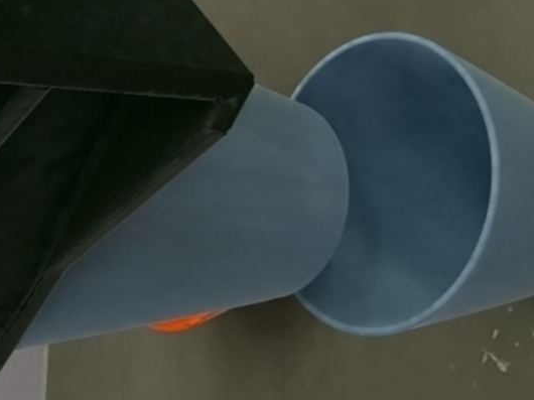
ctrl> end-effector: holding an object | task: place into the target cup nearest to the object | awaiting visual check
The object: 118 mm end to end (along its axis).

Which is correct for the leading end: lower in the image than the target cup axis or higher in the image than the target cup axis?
Lower
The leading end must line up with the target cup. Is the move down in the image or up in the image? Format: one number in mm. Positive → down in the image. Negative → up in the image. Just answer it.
-9
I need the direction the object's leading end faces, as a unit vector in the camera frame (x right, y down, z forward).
[0.57, 0.19, 0.80]
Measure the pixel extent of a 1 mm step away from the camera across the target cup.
2.7
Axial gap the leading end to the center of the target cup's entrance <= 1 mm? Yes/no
No
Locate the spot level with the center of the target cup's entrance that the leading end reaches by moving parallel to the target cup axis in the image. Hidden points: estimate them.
(312, 201)
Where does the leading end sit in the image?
(275, 197)
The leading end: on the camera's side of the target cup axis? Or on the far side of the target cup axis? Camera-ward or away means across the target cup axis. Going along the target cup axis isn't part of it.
Far side
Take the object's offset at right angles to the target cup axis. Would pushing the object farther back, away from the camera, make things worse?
Yes
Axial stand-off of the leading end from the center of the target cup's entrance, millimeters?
15 mm
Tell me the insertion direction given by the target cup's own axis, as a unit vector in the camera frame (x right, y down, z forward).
[0.59, 0.19, 0.79]
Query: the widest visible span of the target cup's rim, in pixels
287 px
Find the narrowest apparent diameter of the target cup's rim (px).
220 px
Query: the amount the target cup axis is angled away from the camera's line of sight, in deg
40°
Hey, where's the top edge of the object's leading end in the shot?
(289, 101)
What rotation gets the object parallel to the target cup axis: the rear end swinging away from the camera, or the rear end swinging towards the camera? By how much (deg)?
Away, 1°
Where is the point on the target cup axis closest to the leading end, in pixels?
(332, 173)
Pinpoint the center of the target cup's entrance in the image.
(368, 178)
